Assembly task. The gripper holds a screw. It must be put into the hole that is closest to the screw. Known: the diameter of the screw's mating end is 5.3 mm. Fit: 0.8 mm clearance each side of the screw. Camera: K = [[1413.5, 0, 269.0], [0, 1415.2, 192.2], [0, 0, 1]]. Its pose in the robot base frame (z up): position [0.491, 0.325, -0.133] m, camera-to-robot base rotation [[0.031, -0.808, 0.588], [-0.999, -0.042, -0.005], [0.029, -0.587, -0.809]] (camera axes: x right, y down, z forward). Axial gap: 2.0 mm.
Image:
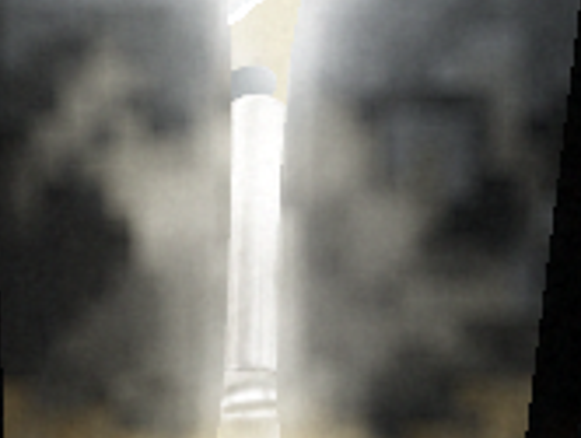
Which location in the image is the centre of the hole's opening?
(237, 96)
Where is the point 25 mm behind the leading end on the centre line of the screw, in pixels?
(249, 398)
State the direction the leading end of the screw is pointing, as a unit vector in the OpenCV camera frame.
[0.02, -0.82, 0.57]
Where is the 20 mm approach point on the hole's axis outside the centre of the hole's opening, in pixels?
(354, 292)
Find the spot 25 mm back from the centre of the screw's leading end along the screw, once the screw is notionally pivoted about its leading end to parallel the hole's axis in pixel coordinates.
(410, 366)
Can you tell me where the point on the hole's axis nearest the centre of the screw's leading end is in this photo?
(247, 114)
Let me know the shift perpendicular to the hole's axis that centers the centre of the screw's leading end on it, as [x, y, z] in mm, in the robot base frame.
[-0.4, 0.7, 0.1]
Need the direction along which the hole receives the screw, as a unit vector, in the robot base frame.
[0.89, 0.46, 0.00]
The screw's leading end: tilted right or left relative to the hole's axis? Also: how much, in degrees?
right, 25 degrees
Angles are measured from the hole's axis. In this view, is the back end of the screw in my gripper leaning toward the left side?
Yes
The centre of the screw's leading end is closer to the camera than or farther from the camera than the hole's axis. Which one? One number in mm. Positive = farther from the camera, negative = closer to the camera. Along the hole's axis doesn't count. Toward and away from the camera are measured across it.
0
